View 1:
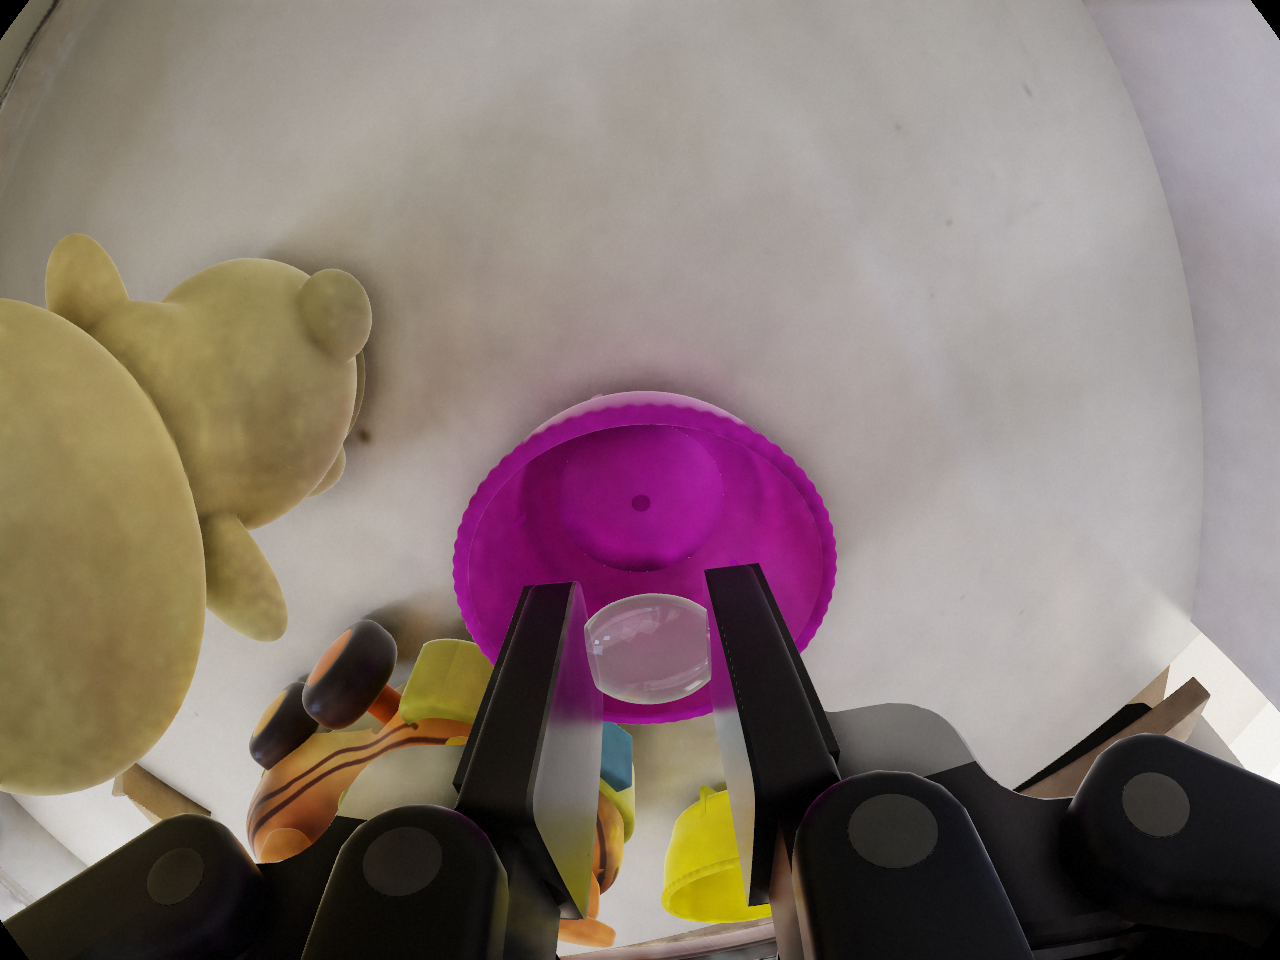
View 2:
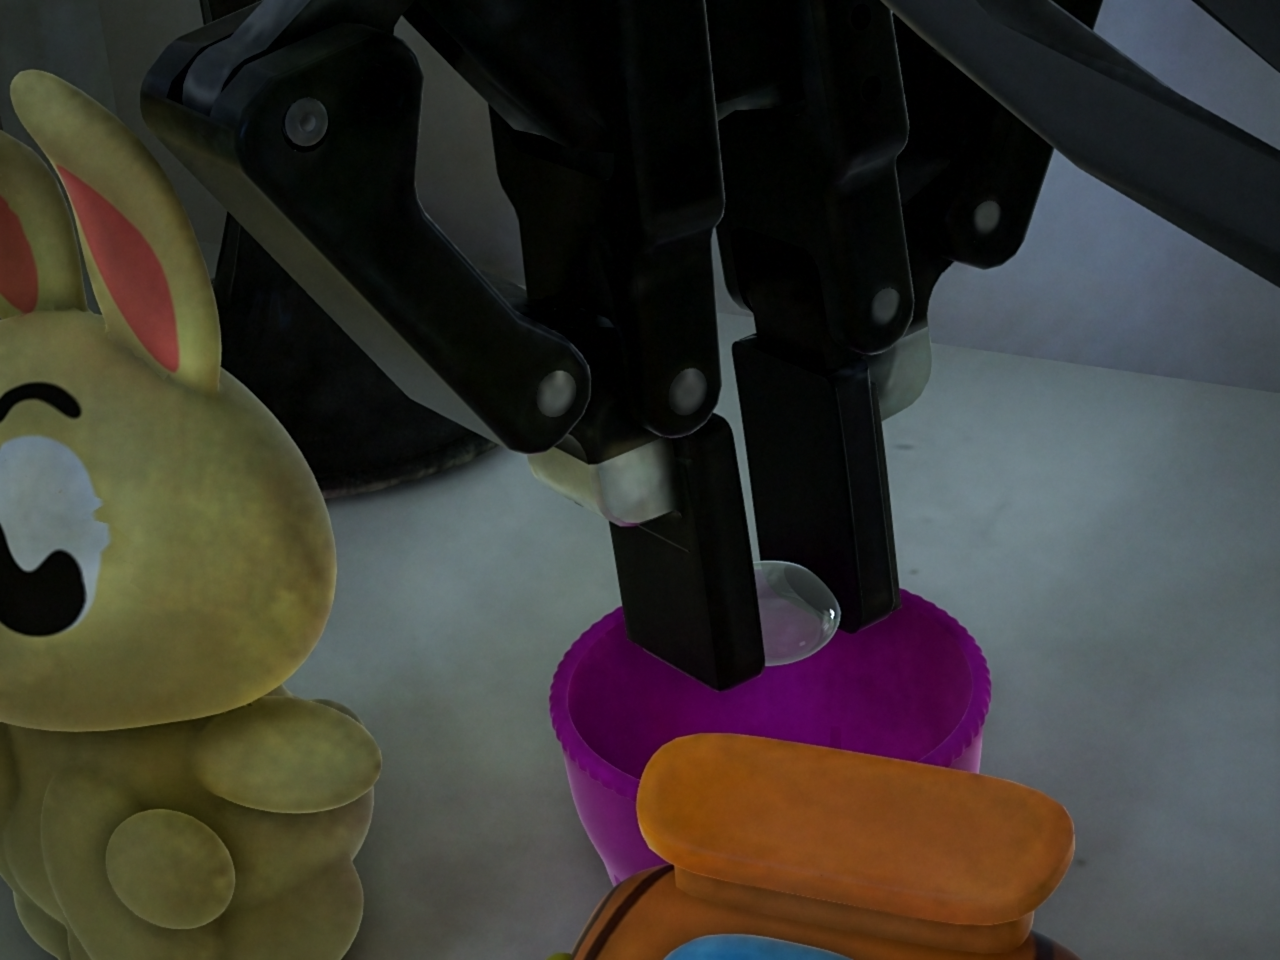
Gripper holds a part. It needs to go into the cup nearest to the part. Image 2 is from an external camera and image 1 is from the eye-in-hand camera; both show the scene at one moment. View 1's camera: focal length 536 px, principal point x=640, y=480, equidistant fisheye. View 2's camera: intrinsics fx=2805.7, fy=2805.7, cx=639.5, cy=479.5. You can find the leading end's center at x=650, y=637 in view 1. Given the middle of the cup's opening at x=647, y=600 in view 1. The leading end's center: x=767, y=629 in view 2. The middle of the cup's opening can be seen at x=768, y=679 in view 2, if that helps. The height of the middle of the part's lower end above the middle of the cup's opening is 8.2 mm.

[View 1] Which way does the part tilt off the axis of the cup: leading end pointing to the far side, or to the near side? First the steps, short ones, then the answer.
Leading end at x=650, y=637
10 mm back along its center line: x=653, y=694
If it were straight, that would be at x=654, y=690
The difference has a component of 4.4 px to the far side
At about 5.41 px/mm, that's 4.4 / 5.41 = 0.8 mm
Its back end leans asin(0.8 / 10) = 5° that way, so its leading end points to the near side
Answer: Near side

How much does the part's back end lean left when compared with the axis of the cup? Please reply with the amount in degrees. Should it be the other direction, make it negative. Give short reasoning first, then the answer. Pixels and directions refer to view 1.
Leading end at x=650, y=637
10 mm back along its center line: x=653, y=694
If it were straight, that would be at x=654, y=690
The difference has a component of 1.6 px left
At about 8.14 px/mm, that's 1.6 / 8.14 = 0.2 mm
Its back end leans asin(0.2 / 10) = 1° that way, so its leading end points right
Answer: 1

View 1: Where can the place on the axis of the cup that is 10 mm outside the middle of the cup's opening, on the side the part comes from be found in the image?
x=650, y=644

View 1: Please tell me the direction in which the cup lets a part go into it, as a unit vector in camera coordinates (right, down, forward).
[-0.03, -0.41, 0.91]

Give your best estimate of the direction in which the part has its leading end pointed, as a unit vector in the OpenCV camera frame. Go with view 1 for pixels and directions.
[-0.02, -0.48, 0.88]

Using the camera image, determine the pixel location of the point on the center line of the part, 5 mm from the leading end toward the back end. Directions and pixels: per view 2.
x=767, y=599

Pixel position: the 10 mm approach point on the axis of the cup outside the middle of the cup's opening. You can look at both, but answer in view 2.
x=765, y=617

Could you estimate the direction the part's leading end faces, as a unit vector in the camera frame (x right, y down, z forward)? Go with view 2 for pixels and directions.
[0.04, 0.83, 0.56]

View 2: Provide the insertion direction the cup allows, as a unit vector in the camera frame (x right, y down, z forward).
[0.07, 0.87, 0.49]

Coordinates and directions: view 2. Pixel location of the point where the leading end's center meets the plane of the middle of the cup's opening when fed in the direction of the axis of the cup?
x=770, y=680

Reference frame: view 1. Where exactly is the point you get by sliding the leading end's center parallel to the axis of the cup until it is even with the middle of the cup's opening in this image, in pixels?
x=647, y=602
